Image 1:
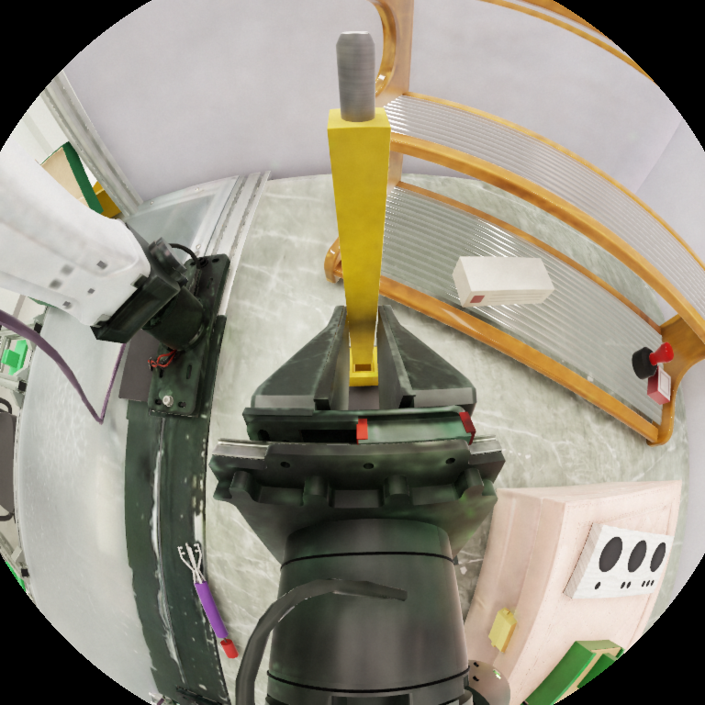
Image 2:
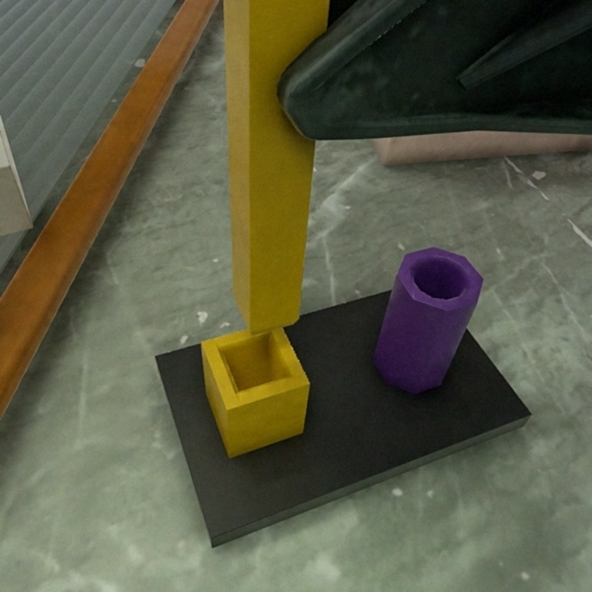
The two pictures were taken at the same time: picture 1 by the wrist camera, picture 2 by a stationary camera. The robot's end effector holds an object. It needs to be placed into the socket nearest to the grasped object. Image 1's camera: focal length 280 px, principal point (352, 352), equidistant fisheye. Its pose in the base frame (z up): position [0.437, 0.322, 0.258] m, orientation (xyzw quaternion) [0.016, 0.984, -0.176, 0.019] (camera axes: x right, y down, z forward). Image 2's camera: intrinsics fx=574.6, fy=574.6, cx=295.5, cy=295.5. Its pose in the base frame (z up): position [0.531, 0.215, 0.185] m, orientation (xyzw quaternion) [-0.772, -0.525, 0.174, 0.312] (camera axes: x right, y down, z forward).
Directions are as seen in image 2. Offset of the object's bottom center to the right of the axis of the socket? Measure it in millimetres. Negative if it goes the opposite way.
+3.0
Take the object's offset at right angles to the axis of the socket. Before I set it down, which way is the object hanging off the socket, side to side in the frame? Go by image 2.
Right
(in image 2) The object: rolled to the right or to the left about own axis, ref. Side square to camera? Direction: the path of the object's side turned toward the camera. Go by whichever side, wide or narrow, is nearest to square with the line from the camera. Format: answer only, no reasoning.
right
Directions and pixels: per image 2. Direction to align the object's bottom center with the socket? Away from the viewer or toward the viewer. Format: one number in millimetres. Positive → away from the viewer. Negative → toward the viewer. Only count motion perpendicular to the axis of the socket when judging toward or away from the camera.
-0.4
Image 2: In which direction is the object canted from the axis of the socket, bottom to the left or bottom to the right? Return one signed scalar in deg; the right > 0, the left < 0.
0
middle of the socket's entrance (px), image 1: (363, 361)
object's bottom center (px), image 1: (362, 356)
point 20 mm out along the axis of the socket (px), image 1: (362, 353)
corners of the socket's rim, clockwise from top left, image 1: (352, 352), (373, 351), (373, 371), (352, 372)
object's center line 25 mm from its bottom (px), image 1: (362, 343)
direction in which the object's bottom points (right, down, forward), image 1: [0.03, 0.35, 0.94]
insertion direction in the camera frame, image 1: [0.04, 0.35, 0.94]
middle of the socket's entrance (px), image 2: (254, 361)
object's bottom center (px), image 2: (265, 314)
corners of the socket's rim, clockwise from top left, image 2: (219, 348), (270, 333), (290, 375), (236, 392)
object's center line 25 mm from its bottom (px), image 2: (267, 247)
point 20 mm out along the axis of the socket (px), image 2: (254, 320)
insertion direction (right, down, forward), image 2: [-0.06, 0.66, 0.74]
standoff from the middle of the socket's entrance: 22.1 mm
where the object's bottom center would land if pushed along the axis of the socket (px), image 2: (264, 360)
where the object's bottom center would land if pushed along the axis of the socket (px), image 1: (362, 365)
